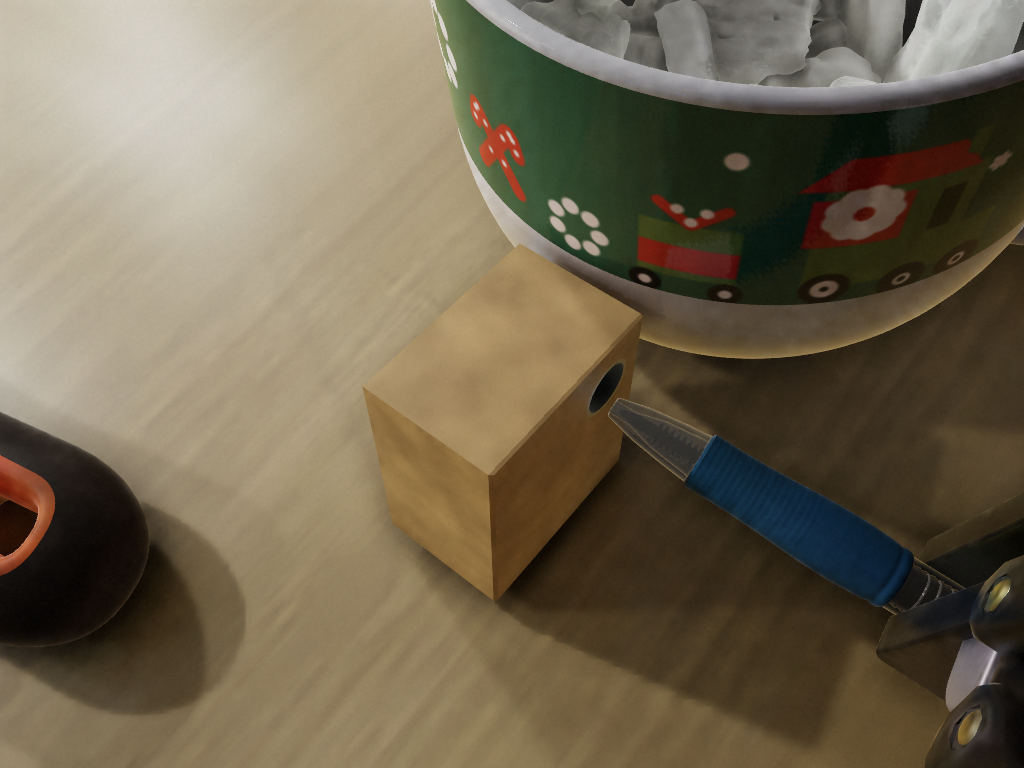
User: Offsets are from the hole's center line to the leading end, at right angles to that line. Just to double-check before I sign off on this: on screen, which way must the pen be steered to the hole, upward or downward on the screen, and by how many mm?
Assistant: Upward, 2.1 mm
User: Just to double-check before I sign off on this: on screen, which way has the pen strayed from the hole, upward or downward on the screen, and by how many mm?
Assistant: Downward, 2.1 mm
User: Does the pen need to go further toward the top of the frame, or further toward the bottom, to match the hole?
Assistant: Further toward the top
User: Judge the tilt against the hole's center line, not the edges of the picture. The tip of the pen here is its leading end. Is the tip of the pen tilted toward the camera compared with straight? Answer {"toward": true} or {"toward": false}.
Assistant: {"toward": true}
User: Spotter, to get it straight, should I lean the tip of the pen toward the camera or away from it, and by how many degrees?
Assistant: Away from the camera, 12°
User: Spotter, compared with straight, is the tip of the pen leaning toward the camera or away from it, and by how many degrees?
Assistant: Toward the camera, 12°
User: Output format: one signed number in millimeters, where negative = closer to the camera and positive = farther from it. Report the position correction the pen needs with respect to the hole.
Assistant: -3.4
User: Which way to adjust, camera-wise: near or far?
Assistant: Near.
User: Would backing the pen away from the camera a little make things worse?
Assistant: Yes
